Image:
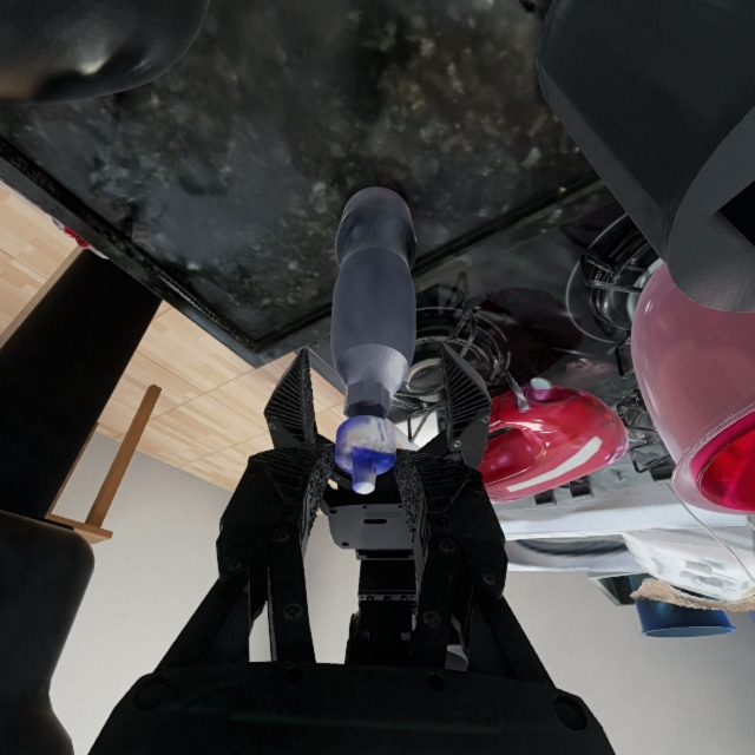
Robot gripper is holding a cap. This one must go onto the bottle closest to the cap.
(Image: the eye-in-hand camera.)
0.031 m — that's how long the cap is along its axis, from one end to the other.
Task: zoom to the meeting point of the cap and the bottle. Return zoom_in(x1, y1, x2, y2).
zoom_in(270, 380, 420, 530)
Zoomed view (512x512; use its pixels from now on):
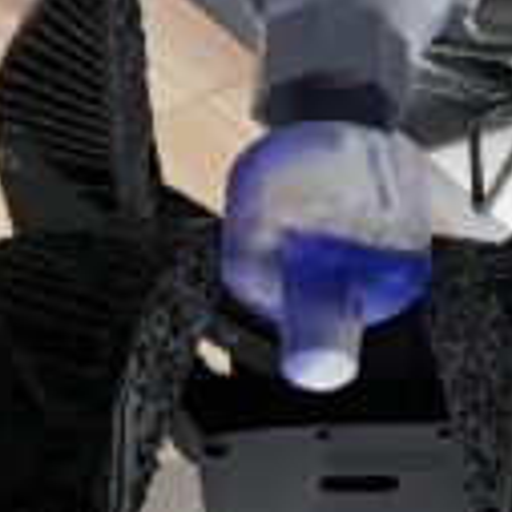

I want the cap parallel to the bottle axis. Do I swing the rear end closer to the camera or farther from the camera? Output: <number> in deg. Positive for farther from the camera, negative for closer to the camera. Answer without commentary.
9.3

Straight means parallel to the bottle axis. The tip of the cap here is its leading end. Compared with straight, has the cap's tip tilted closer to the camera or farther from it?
Farther from the camera.

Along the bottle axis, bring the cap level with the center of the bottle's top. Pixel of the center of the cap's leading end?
(330, 113)

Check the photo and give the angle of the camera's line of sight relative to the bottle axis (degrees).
56.0 degrees

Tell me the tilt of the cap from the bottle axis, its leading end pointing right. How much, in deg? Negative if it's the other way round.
0.5

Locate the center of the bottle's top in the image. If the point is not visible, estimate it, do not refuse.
(328, 111)

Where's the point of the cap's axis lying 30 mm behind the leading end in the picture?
(319, 363)

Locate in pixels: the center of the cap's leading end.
(328, 187)

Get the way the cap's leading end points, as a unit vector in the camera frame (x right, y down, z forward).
[0.02, -0.66, 0.75]

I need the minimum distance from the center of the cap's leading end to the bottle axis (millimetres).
0.6 mm
